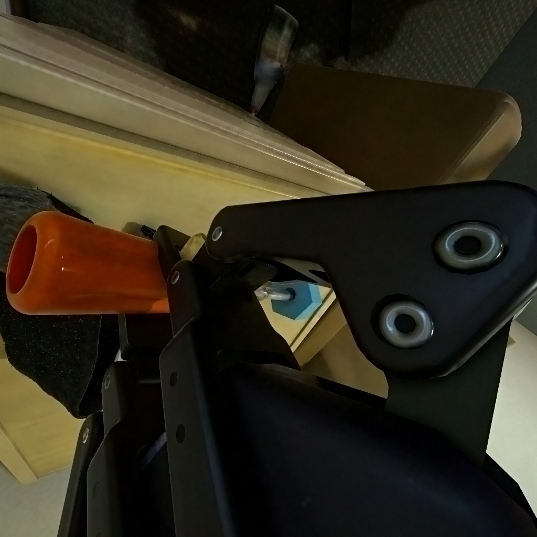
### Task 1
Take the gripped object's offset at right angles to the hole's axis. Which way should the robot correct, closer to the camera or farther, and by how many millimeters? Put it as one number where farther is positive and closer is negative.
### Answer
+4.1 mm

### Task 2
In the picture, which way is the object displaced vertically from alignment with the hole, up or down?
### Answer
Down

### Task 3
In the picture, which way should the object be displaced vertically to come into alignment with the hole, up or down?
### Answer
Up
